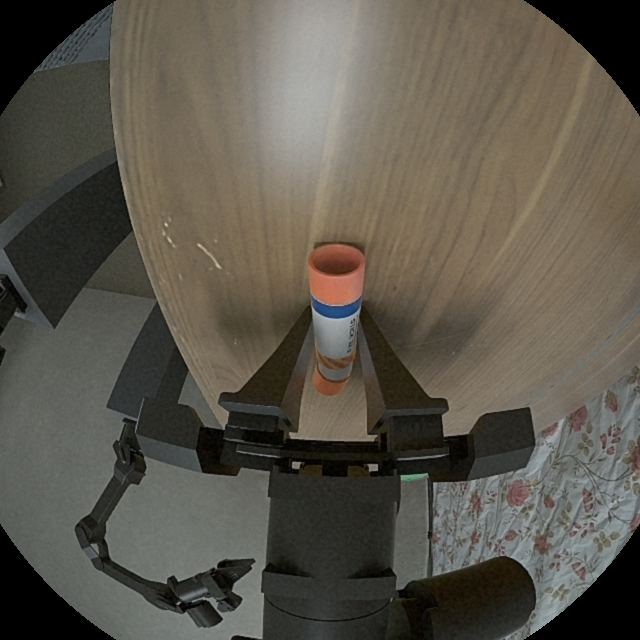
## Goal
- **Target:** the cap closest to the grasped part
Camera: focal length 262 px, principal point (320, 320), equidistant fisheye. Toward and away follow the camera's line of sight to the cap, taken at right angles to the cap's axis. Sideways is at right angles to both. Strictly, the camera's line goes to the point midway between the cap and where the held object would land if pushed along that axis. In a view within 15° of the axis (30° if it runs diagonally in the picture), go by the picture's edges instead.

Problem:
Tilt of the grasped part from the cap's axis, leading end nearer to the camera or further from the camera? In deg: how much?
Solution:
5 degrees further
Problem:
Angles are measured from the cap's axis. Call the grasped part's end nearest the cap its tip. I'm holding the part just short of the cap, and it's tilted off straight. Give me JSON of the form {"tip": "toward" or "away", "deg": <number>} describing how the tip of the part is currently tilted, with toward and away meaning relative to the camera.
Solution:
{"tip": "away", "deg": 5}
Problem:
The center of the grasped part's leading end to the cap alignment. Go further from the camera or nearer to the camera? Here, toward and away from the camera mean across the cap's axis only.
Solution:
Further
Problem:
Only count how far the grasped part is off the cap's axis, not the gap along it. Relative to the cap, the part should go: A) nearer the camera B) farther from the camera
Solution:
B
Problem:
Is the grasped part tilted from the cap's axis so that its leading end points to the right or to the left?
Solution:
Right
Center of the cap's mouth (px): (334, 367)
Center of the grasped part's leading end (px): (335, 365)
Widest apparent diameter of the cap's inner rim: 33 px
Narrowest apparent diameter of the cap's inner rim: 28 px
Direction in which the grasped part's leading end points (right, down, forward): [0.04, 0.65, 0.76]
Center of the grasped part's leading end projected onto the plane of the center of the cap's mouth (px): (333, 369)
